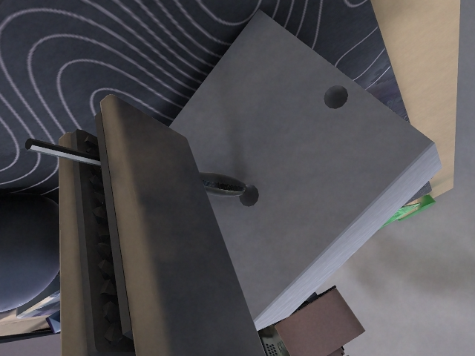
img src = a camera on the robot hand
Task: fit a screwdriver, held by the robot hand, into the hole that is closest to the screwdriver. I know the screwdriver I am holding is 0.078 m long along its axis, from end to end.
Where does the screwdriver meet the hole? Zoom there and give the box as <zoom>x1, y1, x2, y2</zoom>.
<zoom>180, 140, 280, 240</zoom>
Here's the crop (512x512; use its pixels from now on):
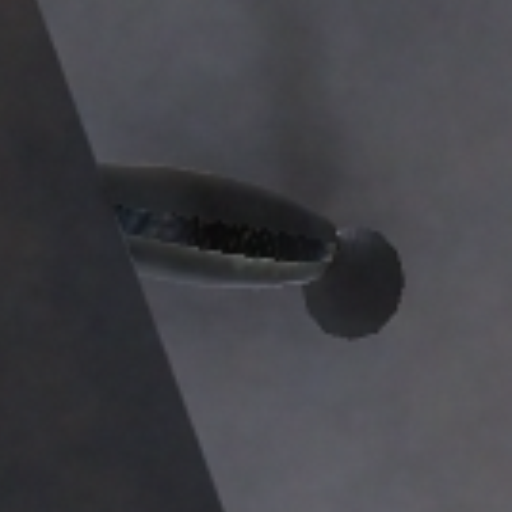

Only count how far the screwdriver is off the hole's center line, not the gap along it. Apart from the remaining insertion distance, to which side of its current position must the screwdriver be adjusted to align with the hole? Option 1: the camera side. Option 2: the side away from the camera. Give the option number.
1

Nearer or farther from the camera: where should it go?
nearer

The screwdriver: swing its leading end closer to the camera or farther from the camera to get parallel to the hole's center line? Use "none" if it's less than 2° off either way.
none
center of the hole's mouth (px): [352, 282]
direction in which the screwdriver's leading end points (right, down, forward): [0.49, 0.11, 0.86]
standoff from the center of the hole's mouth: 1.8 mm
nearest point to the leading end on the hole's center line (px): [339, 280]
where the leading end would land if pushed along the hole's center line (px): [320, 249]
